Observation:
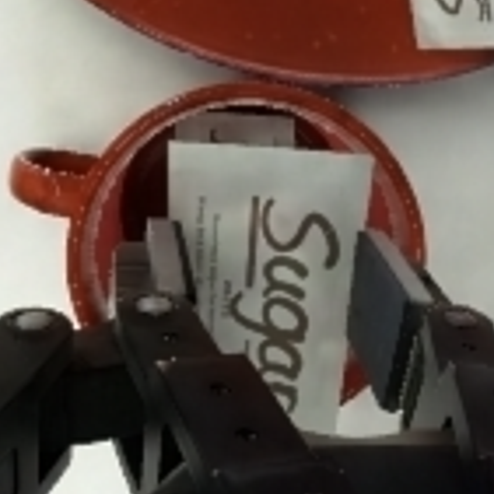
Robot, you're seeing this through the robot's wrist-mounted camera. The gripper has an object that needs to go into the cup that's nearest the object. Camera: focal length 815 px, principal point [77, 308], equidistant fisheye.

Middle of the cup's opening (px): [248, 269]
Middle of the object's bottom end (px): [256, 302]
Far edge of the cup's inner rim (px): [273, 421]
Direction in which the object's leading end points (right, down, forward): [0.12, -0.28, 0.95]

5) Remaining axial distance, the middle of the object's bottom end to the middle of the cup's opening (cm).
Hard to tell from this far: about 2.70 to 4.80 cm. A closer look would help.

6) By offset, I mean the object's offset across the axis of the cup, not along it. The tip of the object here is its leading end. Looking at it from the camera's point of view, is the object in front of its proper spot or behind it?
front
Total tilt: 3°
